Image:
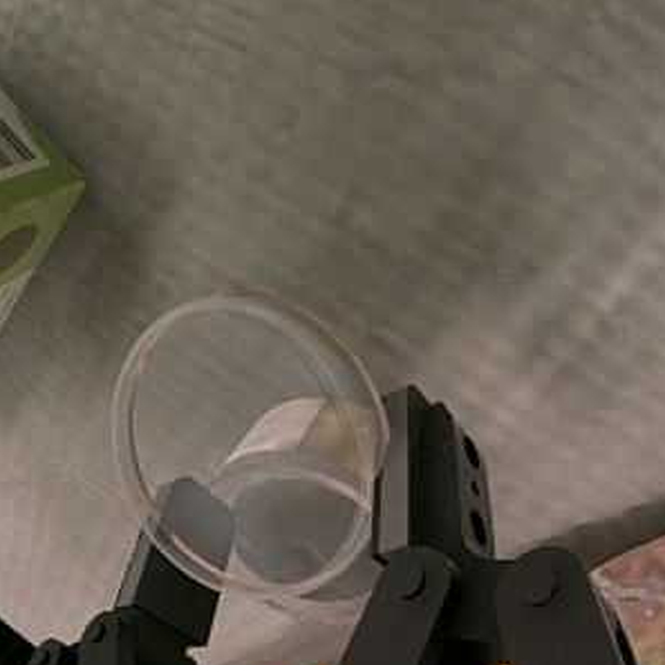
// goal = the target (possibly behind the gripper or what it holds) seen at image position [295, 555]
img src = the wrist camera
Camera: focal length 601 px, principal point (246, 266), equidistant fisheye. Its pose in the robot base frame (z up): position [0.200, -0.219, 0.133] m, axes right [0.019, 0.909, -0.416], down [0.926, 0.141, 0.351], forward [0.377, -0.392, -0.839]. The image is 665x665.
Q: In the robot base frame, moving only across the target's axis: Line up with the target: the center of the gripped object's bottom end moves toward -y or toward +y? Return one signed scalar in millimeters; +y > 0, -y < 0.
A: +7.8
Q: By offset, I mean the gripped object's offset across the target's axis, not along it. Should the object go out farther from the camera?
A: Yes
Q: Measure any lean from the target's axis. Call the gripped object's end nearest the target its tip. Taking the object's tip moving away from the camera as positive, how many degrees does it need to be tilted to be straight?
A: -15.9°
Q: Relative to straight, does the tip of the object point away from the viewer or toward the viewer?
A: away
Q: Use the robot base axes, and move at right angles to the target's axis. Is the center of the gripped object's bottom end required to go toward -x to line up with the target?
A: no
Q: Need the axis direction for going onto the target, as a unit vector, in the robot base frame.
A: [0.00, 0.00, -1.00]
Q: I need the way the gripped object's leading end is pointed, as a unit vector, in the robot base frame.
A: [0.34, 0.17, -0.92]
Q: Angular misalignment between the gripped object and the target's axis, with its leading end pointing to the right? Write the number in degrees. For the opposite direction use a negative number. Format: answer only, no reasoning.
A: +16.0
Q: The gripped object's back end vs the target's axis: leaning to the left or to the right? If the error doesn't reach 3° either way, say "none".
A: left
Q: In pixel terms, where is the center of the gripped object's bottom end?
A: (244, 448)
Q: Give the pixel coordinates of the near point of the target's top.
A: (343, 487)
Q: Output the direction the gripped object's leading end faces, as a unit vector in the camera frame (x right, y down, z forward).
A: [0.54, 0.02, 0.84]
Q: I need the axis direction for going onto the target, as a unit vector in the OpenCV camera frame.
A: [0.42, -0.35, 0.84]
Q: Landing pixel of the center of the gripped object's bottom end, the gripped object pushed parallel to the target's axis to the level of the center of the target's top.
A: (267, 415)
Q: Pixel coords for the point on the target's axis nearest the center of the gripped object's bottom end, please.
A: (277, 589)
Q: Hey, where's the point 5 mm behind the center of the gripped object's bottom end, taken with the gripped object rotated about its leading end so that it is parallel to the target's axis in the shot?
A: (233, 462)
